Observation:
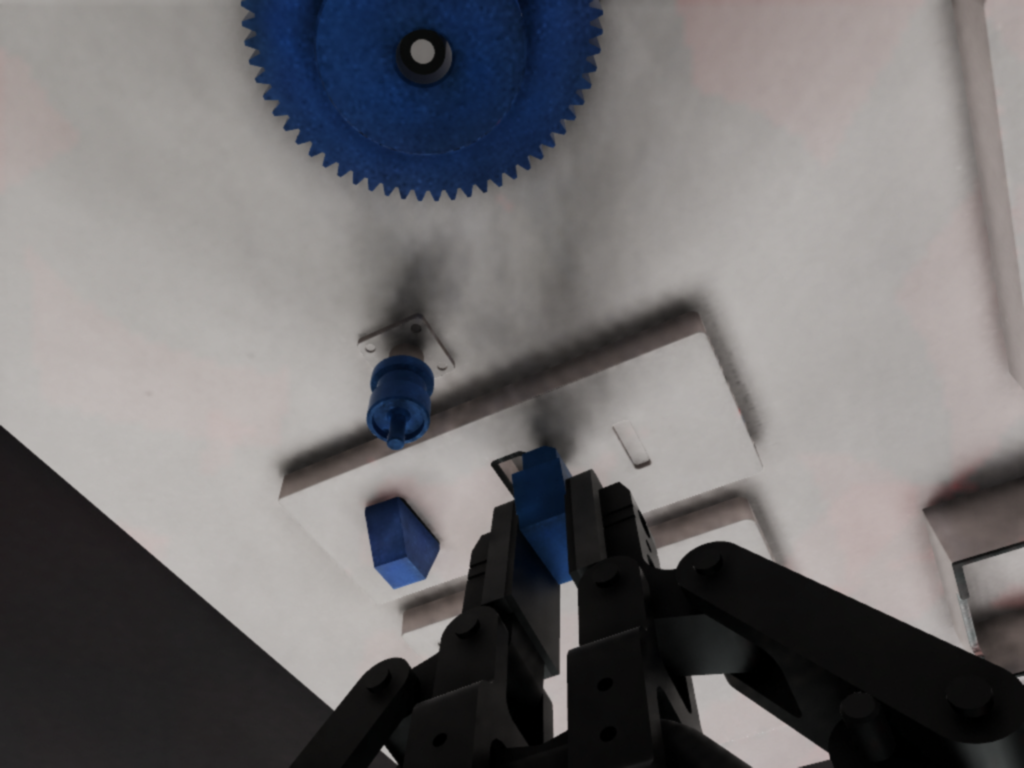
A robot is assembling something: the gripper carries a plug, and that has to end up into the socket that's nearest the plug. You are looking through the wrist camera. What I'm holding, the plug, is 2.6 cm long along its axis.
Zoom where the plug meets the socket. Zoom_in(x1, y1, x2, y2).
zoom_in(480, 360, 710, 590)
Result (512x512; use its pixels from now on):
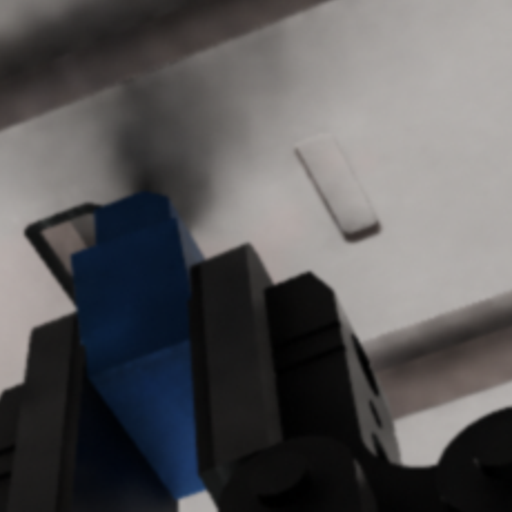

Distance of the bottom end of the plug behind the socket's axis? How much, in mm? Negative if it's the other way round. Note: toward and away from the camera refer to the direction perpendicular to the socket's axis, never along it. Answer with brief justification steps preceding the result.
Leading end at [158, 247], socket at [111, 269]
Gap along the axis ≈ 5.0 mm
Pushed straight in, it lands at [155, 216]
Its miss has a component of 49.1 px toward the viewer
Scale that way ≈ 6.32 px/mm
Offset = 49.1 / 6.32 = 7.8 mm
So: -7.8

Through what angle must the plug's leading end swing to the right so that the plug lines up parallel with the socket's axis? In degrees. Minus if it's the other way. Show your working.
Leading end at [158, 247]
20 mm back along its center line: [177, 378]
If it were straight, that would be at [171, 384]
The difference has a component of 6.5 px to the right
At about 9.77 px/mm, that's 6.5 / 9.77 = 0.7 mm
Its back end leans asin(0.7 / 20) = 2° that way, so its leading end points to the left
So: 2

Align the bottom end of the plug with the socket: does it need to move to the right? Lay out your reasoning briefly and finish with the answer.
Leading end at [158, 247], socket at [111, 269]
Gap along the axis ≈ 5.0 mm
Pushed straight in, it lands at [155, 216]
Its miss has a component of 47.7 px to the right
Scale that way ≈ 8.76 px/mm
Offset = 47.7 / 8.76 = 5.4 mm
So: no
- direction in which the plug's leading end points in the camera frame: [-0.06, -0.59, 0.81]
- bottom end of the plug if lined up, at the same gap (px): [113, 300]
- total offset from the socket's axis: 9.5 mm
